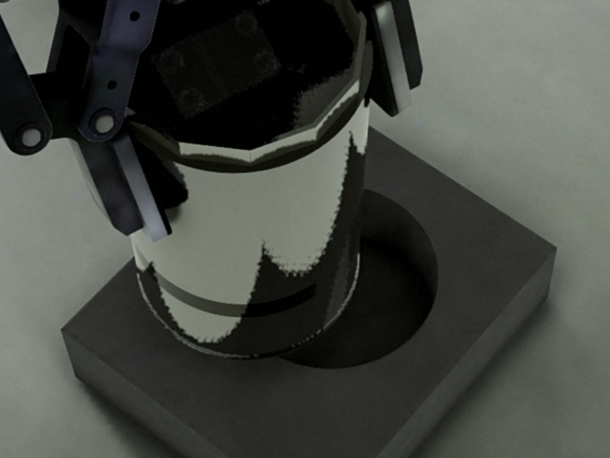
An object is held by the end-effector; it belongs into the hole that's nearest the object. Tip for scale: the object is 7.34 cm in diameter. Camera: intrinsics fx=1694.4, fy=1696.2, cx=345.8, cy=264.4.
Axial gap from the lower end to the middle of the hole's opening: 28.9 mm
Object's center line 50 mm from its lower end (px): (243, 184)
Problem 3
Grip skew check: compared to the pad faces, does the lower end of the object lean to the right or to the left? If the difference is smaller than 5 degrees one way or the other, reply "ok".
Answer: ok
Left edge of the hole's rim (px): (225, 280)
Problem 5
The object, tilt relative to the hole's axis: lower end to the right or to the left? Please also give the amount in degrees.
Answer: Left, 1 degree
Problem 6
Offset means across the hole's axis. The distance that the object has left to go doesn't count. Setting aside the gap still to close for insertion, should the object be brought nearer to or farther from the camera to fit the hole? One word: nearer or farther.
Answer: farther
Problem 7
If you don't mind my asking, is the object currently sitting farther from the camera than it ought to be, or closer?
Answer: closer
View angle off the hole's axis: 30 degrees
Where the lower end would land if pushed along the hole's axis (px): (252, 300)
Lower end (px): (248, 257)
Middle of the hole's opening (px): (331, 273)
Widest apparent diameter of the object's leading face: 223 px
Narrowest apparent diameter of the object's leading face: 199 px
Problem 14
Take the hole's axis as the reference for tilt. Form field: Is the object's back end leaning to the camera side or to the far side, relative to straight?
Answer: The back end leans 5° to the camera side.
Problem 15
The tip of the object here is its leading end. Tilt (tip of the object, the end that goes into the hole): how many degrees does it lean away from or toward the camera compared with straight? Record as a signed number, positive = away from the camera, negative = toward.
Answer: 5°
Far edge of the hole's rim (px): (324, 184)
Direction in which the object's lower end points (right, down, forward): [-0.03, 0.44, 0.90]
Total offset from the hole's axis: 29.2 mm
